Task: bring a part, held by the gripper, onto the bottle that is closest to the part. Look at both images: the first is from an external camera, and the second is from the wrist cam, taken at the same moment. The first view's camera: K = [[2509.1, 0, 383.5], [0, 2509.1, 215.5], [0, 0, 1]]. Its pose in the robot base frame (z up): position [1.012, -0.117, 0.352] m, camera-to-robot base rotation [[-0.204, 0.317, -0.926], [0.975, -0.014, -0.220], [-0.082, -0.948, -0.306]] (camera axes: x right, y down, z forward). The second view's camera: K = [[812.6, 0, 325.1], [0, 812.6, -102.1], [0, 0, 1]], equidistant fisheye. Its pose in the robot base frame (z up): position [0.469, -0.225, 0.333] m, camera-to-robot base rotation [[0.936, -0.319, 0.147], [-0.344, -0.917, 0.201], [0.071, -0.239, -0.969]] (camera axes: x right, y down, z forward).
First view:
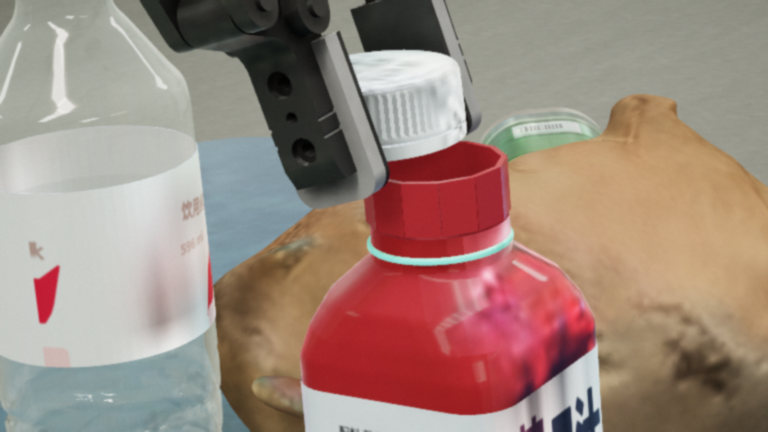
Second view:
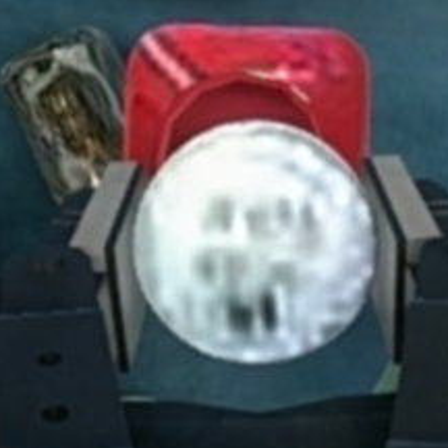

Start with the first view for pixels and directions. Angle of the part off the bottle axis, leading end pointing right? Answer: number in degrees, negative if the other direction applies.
+1
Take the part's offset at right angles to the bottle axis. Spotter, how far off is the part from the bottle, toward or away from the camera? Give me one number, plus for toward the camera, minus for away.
-4.1 mm
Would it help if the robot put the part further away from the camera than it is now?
No
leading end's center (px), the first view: [382, 138]
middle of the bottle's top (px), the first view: [434, 161]
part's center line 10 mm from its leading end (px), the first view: [378, 97]
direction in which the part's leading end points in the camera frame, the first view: [0.10, 0.95, 0.30]
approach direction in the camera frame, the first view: [0.08, 0.95, 0.31]
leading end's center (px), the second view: [256, 232]
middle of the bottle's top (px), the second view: [241, 162]
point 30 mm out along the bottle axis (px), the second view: [235, 179]
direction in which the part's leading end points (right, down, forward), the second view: [-0.07, 0.22, 0.97]
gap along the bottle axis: 5.6 mm
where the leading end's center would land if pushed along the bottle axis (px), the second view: [257, 227]
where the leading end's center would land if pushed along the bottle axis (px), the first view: [384, 161]
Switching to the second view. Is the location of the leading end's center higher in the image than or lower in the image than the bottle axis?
lower
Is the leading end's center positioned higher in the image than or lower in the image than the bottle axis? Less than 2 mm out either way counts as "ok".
lower
